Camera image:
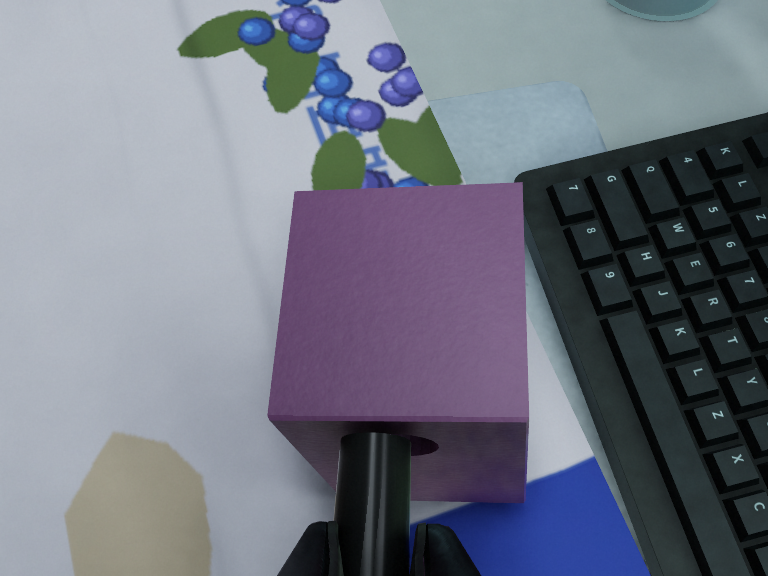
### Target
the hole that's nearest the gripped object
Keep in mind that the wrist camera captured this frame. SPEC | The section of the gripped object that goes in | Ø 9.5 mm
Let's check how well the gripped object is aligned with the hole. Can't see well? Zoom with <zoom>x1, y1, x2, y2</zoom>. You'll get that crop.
<zoom>200, 296, 480, 576</zoom>
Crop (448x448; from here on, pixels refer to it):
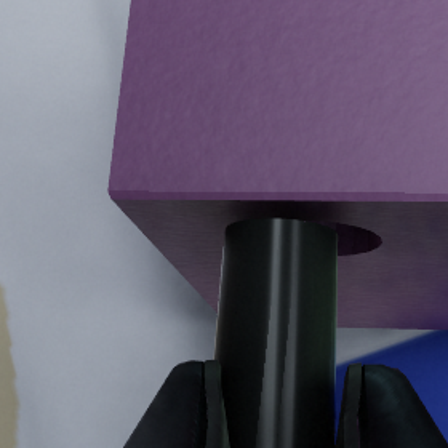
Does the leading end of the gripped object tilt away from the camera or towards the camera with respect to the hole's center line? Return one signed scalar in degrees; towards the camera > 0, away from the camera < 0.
+2
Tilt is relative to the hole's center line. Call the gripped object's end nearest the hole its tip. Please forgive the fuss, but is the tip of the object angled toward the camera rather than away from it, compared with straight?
Yes
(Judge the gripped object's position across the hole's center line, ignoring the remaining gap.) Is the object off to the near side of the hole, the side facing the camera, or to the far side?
near
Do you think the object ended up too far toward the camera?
Yes
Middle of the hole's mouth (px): (316, 239)
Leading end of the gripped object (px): (281, 232)
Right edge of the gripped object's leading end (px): (338, 235)
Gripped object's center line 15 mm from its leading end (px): (271, 431)
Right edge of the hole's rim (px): (382, 242)
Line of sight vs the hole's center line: 75°
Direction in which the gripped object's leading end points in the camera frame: [0.05, -0.91, 0.41]
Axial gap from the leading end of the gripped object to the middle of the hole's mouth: 1.1 mm
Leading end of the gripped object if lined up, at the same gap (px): (315, 252)
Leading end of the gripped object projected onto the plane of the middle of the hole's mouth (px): (282, 218)
